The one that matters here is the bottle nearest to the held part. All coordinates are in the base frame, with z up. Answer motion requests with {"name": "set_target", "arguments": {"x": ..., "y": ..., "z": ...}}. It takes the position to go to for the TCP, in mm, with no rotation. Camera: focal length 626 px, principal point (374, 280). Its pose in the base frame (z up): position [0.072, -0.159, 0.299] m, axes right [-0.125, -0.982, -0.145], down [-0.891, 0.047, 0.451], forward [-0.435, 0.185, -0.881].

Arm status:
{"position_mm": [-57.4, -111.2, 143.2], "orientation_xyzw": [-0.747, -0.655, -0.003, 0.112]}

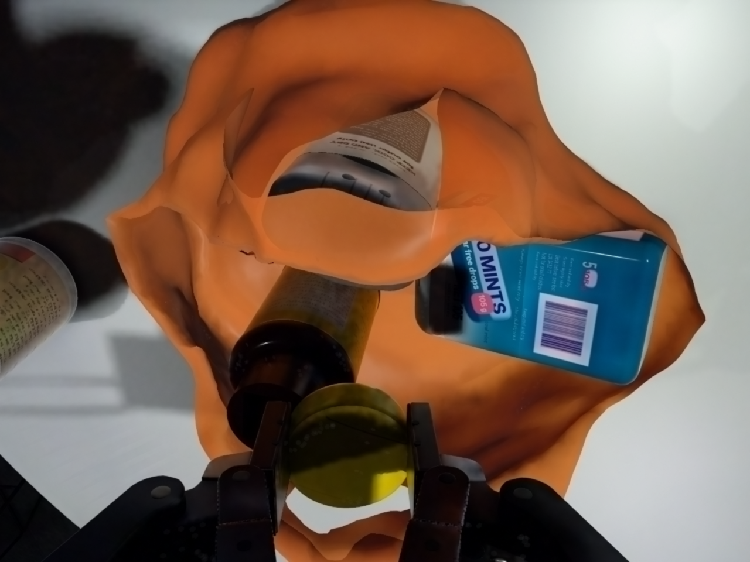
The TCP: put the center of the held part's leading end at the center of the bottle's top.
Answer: {"name": "set_target", "arguments": {"x": -58.4, "y": -82.2, "z": 136.3}}
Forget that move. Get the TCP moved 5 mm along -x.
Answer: {"name": "set_target", "arguments": {"x": -62.4, "y": -111.2, "z": 143.2}}
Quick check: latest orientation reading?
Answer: [-0.747, -0.655, -0.003, 0.112]
